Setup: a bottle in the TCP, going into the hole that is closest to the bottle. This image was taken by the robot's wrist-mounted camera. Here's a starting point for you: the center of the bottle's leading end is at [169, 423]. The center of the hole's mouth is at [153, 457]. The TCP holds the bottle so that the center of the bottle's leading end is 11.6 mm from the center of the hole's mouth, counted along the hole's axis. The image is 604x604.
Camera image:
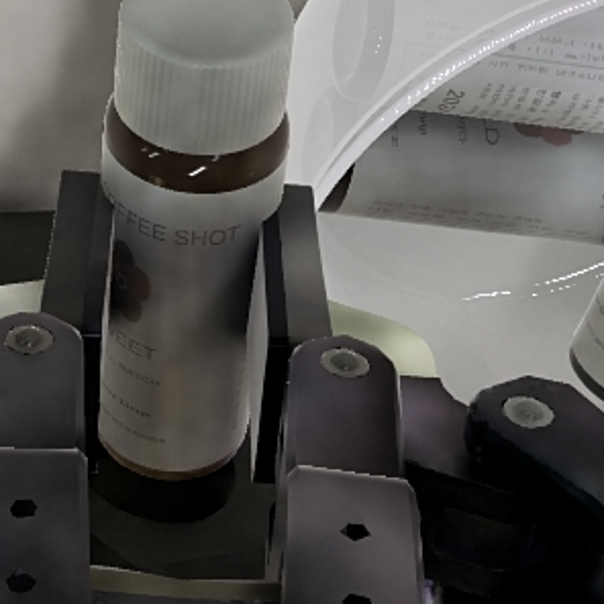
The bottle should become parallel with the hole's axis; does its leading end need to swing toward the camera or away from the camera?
Toward
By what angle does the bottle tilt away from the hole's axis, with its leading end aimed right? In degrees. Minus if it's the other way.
9
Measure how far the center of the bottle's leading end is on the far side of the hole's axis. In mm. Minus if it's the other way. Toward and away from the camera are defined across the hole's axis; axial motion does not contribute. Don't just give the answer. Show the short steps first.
Leading end at [169, 423], hole at [153, 457]
Gap along the axis ≈ 11.6 mm
Pushed straight in, it lands at [150, 476]
Its miss has a component of 18.3 px toward the camera
Scale that way ≈ 4.24 px/mm
Offset = 18.3 / 4.24 = 4.3 mm
Final answer: -4.3
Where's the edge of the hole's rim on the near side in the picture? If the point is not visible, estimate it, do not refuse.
[132, 515]
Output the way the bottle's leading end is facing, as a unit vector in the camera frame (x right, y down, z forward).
[-0.04, 0.73, 0.69]
